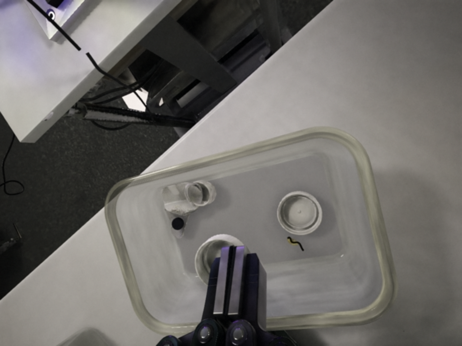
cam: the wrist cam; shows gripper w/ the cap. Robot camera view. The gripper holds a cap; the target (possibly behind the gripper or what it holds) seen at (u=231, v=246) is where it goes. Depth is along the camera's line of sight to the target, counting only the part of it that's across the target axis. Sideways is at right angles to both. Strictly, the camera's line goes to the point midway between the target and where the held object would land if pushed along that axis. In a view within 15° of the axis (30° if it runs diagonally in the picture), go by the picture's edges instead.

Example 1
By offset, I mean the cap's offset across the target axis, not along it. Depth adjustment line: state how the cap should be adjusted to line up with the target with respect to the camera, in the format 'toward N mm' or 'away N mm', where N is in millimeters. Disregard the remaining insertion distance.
toward 7.9 mm
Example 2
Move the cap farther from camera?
No
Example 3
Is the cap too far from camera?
Yes
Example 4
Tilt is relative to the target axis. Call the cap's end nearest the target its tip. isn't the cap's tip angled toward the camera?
no
